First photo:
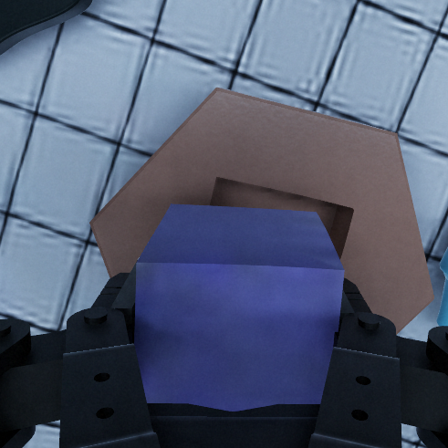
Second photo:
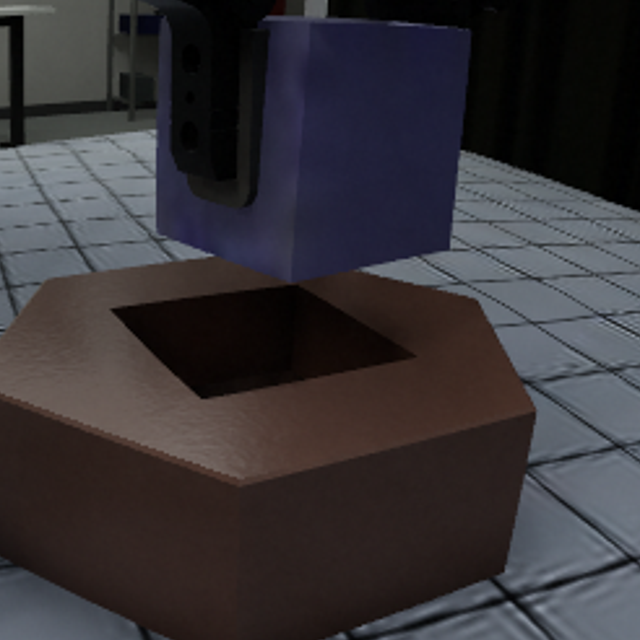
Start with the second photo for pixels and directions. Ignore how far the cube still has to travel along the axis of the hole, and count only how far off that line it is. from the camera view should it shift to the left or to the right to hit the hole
to the left

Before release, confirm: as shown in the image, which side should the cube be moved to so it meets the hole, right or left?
Left

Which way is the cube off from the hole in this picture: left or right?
right

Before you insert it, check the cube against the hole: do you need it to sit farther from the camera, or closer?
Closer

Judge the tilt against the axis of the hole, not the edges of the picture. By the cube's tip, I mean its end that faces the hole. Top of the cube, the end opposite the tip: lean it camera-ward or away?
Camera-ward
